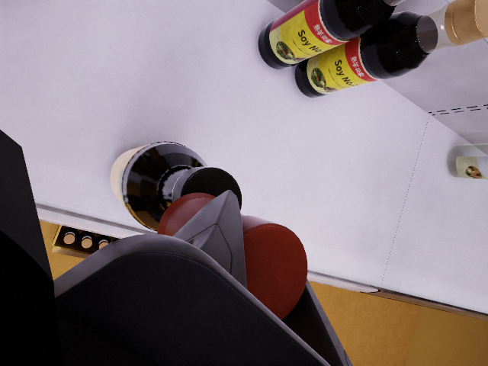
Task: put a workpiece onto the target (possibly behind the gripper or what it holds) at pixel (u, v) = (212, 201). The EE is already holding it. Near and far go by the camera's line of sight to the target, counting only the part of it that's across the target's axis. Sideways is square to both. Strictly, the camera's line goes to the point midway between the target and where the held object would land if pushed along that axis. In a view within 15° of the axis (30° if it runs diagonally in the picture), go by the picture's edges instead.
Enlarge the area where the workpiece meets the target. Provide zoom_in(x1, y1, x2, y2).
zoom_in(90, 150, 280, 340)
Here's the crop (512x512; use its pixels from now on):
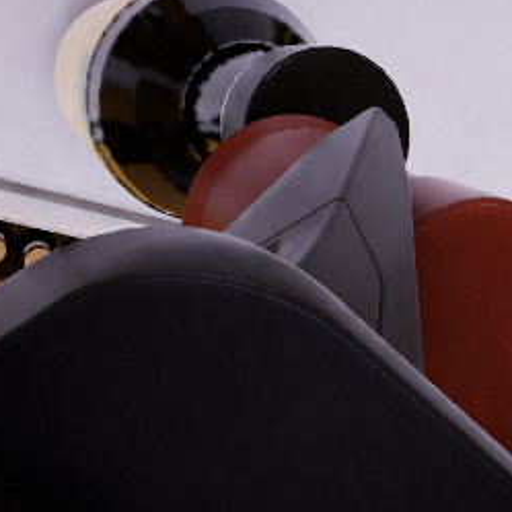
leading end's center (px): (292, 226)
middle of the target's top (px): (330, 138)
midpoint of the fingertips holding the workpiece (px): (430, 219)
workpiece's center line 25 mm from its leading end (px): (356, 267)
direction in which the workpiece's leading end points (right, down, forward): [-0.50, -0.10, 0.86]
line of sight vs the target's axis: 22°

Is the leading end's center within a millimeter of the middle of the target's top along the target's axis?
no
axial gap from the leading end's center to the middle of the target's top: 8.2 mm
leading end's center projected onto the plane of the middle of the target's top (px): (277, 216)

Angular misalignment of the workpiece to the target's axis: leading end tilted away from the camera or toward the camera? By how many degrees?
4° toward

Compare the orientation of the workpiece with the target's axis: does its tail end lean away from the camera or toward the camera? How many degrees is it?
4° away

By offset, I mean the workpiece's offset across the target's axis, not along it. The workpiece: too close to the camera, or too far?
Too close

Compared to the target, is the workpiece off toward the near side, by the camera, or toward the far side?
Toward the near side, 2.2 mm.
